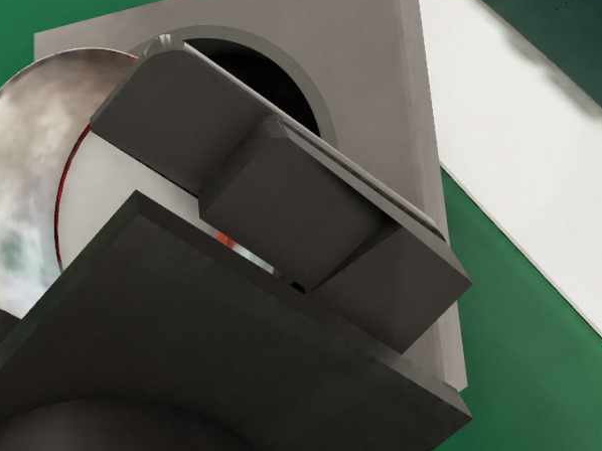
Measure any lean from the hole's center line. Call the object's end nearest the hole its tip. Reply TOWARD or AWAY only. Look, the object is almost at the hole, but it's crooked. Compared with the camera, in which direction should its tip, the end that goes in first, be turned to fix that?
AWAY
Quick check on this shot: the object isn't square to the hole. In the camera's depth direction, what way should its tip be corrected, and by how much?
Away from the camera, 7.3°
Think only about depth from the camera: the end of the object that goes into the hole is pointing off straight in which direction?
Toward the camera
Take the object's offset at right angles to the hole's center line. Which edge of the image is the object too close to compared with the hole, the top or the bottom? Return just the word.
bottom
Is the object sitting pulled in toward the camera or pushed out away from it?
Pushed out away from the camera, 3.1 mm.
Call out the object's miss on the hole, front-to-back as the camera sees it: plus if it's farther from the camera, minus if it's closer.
+3.1 mm
